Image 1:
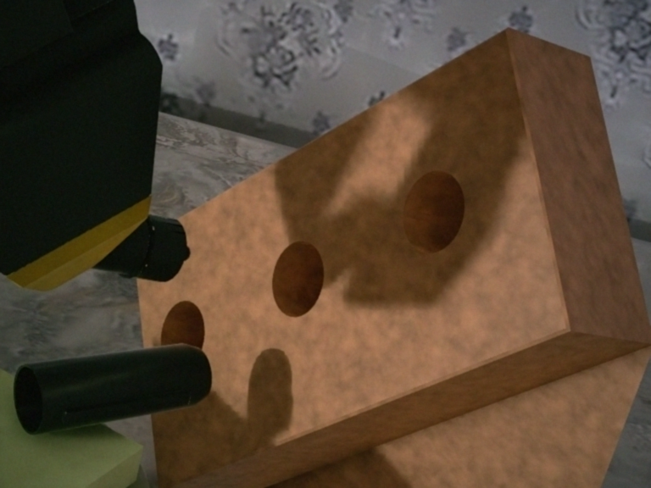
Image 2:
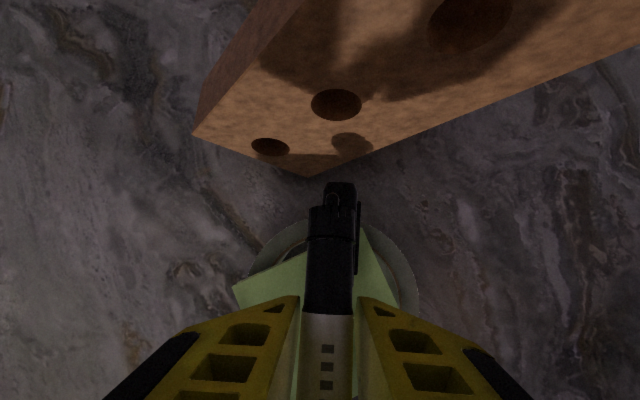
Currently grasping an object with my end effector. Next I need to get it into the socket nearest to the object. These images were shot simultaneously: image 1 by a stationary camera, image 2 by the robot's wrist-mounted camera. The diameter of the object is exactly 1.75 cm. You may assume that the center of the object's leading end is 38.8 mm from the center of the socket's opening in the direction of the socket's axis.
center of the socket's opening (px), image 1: x=297, y=279
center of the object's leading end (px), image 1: x=188, y=253
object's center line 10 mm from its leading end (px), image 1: x=157, y=248
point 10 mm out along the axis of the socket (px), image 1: x=270, y=274
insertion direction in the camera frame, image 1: [0.73, 0.14, 0.67]
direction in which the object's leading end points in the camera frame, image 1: [0.72, 0.15, 0.67]
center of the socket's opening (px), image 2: x=336, y=106
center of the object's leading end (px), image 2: x=332, y=193
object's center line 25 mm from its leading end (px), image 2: x=329, y=262
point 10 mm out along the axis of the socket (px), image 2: x=335, y=127
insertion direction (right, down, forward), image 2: [0.05, -0.95, 0.30]
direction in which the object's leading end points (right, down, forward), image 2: [0.05, -0.95, 0.31]
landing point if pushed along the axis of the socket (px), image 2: x=336, y=103
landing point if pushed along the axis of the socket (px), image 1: x=300, y=272
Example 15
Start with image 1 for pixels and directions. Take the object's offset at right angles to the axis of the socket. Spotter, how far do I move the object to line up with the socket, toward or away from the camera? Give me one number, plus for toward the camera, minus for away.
-0.7 mm
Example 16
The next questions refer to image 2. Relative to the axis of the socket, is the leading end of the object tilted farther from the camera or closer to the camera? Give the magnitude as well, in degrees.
1 deg farther
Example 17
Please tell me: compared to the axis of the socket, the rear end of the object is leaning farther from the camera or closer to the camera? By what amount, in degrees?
1 deg closer
